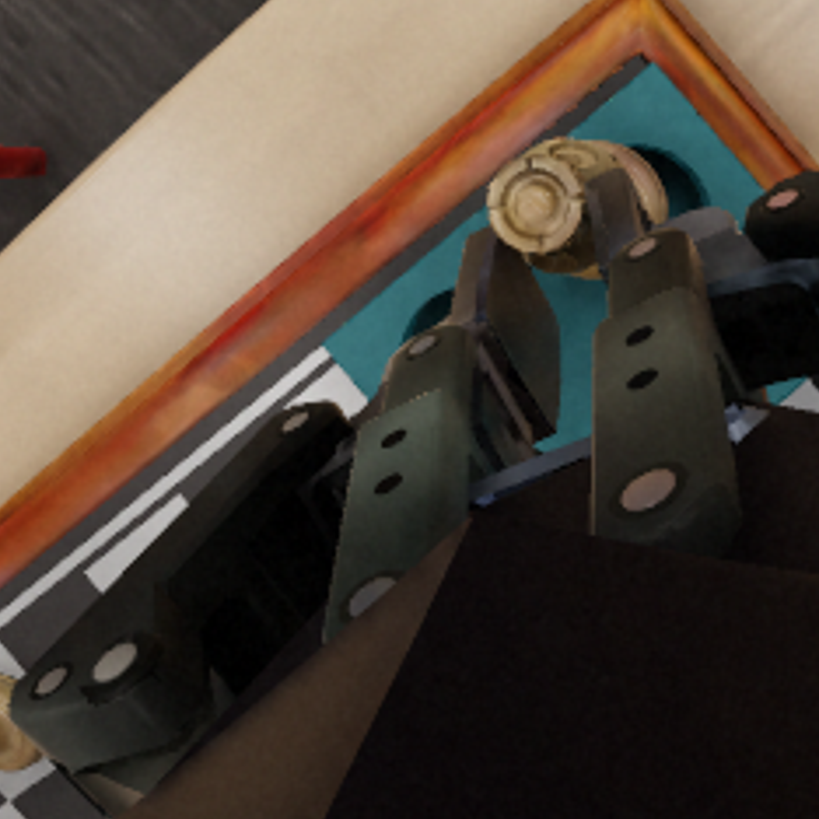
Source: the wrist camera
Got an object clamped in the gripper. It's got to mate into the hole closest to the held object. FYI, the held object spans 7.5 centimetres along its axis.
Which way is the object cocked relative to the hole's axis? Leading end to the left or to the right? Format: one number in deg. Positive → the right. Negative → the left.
9

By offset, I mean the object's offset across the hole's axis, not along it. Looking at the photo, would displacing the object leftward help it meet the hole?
No

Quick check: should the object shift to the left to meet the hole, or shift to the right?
It should shift to the right.

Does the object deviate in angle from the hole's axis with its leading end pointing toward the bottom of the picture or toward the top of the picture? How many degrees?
Down, 2 degrees

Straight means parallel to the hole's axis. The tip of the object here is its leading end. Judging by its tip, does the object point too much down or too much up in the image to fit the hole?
down

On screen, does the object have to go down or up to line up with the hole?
Down

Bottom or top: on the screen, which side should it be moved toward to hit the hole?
bottom
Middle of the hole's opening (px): [639, 217]
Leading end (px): [598, 210]
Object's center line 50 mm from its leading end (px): [559, 203]

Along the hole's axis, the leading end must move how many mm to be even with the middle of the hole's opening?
Unclear from nearly end-on: about 0 to 19 mm. A side view would settle it.
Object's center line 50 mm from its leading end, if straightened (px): [604, 213]
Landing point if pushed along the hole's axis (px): [598, 209]
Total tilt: 9 degrees
